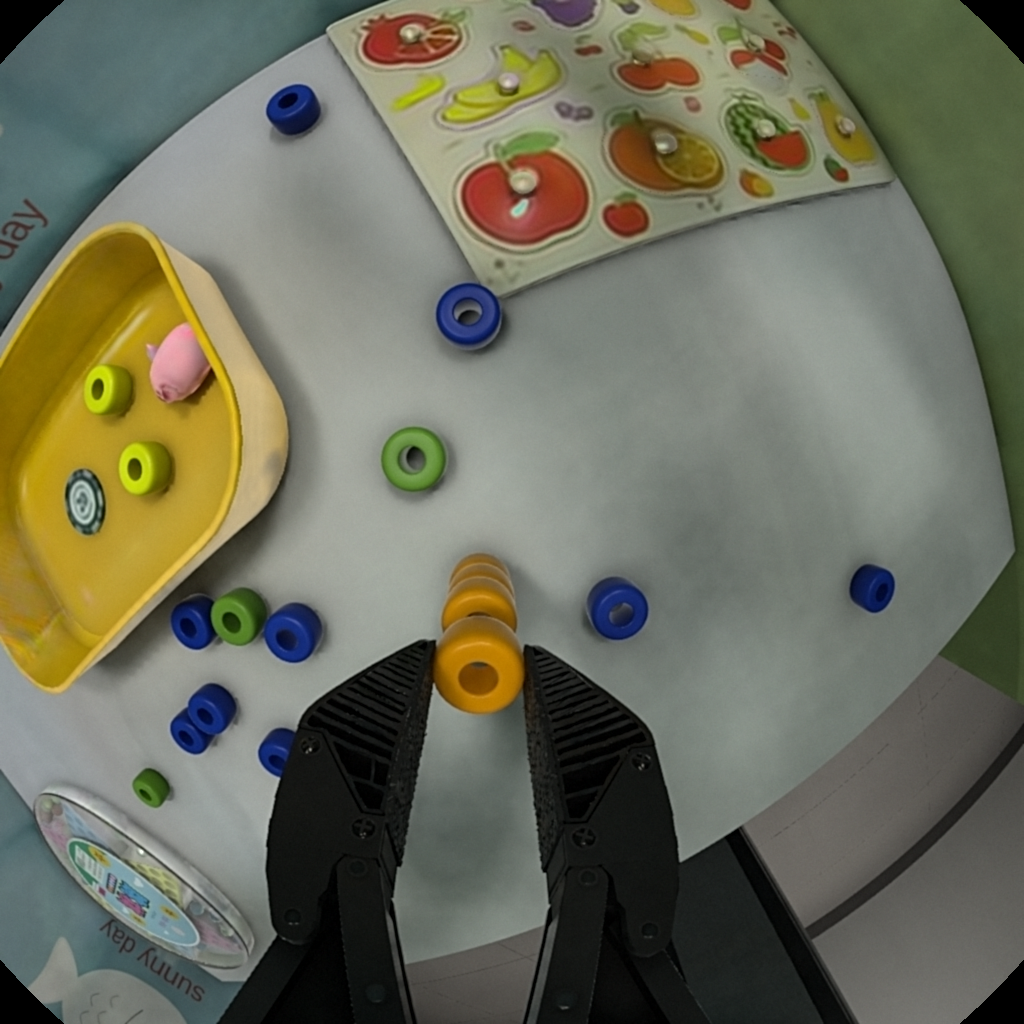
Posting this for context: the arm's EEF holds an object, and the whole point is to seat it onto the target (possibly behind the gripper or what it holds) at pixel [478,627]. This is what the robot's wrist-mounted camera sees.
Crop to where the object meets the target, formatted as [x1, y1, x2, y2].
[400, 590, 540, 730]
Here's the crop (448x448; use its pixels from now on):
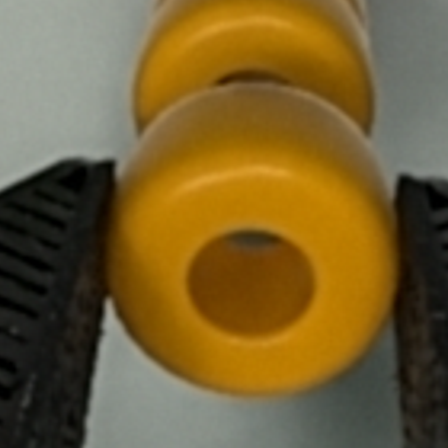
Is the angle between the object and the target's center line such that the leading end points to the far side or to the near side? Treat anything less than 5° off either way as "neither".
neither
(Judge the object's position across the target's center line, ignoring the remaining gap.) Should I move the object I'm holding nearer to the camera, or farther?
I should move it nearer.
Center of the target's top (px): (252, 119)
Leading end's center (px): (254, 196)
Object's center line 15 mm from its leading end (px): (251, 265)
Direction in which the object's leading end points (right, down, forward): [-0.05, -0.16, 0.99]
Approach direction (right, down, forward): [-0.04, -0.17, 0.98]
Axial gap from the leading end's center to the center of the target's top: 14.1 mm
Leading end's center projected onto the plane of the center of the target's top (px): (257, 139)
